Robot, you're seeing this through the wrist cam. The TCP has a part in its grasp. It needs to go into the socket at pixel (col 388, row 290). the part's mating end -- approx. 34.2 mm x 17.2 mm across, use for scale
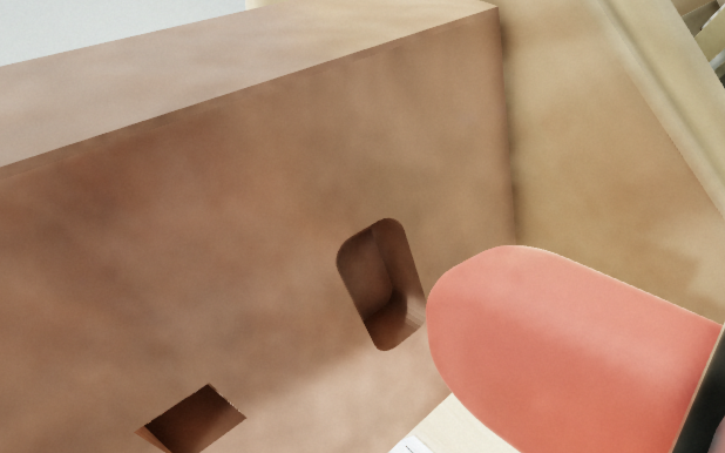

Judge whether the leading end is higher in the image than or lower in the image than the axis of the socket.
higher
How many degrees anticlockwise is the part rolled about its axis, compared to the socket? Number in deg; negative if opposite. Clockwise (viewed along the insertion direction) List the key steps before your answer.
Across its leading end, its midline runs from (422, 327) to (481, 292)
Matched to the socket, that would run from (423, 332) to (480, 286)
So it's rolled about 11° clockwise
So: -11
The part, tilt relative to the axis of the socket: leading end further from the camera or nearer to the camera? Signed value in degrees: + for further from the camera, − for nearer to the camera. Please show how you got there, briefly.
If it were straight, the part would be seen about 55° from end-on
It's seen about 56° from end-on
Its rear end leans 56 - 55 = 1° further from the camera, so its leading end points nearer to the camera
So: -1
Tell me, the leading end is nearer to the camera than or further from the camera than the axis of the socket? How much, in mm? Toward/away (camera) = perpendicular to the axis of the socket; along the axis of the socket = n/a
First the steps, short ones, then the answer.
Leading end at (453, 308), socket at (388, 290)
Gap along the axis ≈ 30.0 mm
Pushed straight in, it lands at (344, 243)
Its miss has a component of 62.0 px nearer to the camera
Scale that way ≈ 3.62 px/mm
Offset = 62.0 / 3.62 = 17.1 mm
So: nearer, 17.1 mm
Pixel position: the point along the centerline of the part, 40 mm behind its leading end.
(641, 420)
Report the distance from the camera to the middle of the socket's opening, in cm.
11.8 cm
